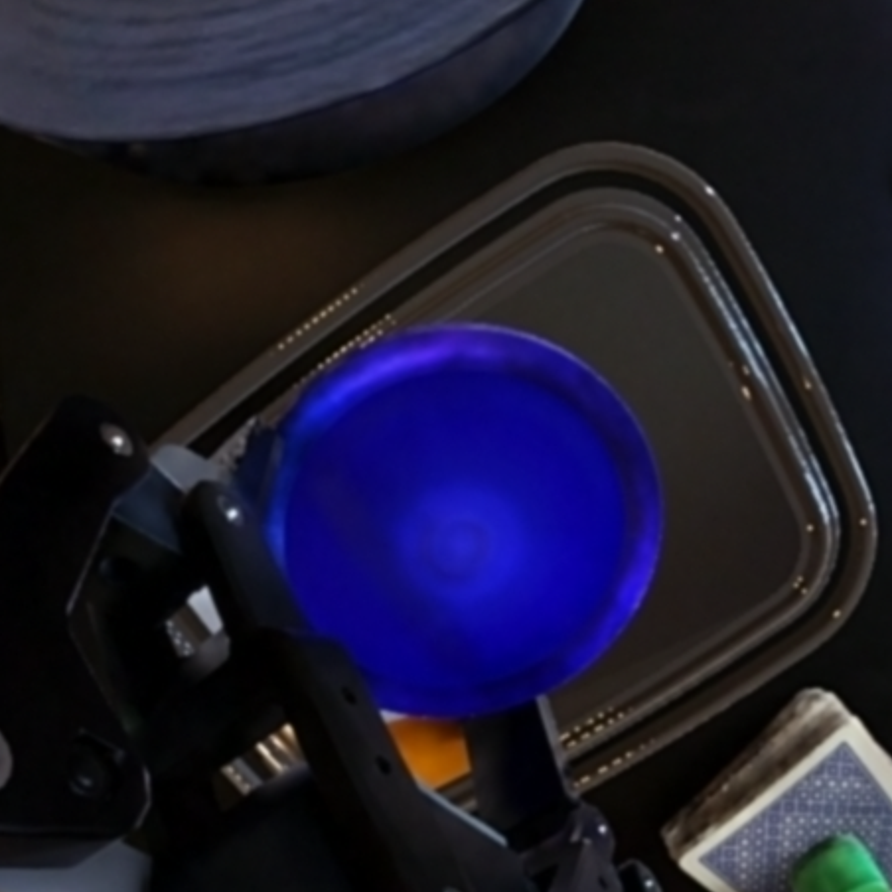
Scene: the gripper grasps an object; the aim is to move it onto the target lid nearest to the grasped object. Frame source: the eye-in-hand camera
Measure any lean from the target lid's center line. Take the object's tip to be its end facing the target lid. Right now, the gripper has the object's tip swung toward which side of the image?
Left
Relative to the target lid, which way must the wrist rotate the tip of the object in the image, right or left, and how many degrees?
Right, 5.8 degrees
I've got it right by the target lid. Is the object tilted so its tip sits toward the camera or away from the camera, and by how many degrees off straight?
Tip toward the camera, 7.0°
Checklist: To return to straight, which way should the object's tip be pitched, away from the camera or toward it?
The tip should be pitched 7.0° away from the camera.
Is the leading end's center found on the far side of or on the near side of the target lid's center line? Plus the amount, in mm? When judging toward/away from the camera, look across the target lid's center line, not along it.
near side, 12.7 mm
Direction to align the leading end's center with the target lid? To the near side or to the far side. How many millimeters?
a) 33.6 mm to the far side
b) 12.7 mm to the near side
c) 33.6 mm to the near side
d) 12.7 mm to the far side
d
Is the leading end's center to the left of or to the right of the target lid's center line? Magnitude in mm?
left, 5.3 mm
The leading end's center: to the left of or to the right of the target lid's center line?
left
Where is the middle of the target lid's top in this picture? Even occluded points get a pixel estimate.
[484, 567]
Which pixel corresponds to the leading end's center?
[456, 534]
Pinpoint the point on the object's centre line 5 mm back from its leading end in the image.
[459, 544]
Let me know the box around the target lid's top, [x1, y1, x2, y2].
[113, 192, 833, 844]
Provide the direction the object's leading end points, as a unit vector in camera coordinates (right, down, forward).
[-0.06, -0.42, 0.91]
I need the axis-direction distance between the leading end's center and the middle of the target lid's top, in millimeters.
11.7 mm
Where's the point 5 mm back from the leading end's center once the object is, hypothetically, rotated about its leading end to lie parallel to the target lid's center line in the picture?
[456, 542]
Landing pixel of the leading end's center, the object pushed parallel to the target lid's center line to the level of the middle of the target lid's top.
[454, 518]
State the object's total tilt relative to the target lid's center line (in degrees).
9.1°
